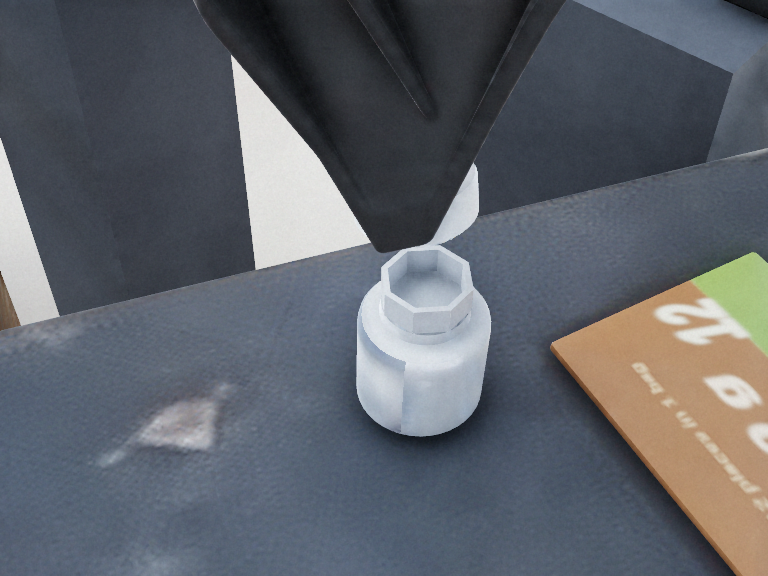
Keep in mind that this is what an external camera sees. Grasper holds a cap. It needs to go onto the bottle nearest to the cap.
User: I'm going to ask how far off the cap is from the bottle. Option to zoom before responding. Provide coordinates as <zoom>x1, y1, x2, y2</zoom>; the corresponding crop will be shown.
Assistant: <zoom>310, 120, 560, 370</zoom>
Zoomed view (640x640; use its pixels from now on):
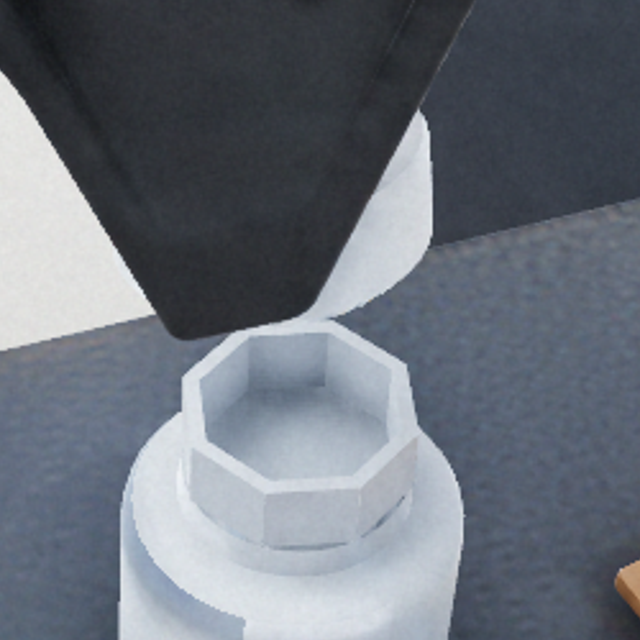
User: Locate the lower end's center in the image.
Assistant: [273, 245]
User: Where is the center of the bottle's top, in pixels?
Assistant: [299, 404]
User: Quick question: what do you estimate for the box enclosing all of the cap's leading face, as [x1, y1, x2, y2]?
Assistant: [116, 159, 432, 339]
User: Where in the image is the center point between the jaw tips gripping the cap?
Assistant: [281, 212]
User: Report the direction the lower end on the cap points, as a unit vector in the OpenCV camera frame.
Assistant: [0.10, 0.78, 0.61]
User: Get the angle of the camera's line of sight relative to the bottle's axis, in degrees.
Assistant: 42
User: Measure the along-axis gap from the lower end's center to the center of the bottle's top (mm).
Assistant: 19
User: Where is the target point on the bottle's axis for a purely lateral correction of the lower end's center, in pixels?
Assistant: [309, 250]
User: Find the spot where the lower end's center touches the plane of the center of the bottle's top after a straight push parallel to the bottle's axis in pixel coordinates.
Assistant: [265, 399]
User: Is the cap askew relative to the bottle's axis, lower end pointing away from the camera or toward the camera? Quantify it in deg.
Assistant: 10° toward
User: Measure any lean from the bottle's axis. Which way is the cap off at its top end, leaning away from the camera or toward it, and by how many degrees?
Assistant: Away from the camera, 10°
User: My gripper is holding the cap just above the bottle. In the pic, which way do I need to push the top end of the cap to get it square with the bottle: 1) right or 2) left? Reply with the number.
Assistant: 1
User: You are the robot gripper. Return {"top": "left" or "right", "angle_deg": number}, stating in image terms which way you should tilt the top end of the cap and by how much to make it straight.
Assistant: {"top": "right", "angle_deg": 7}
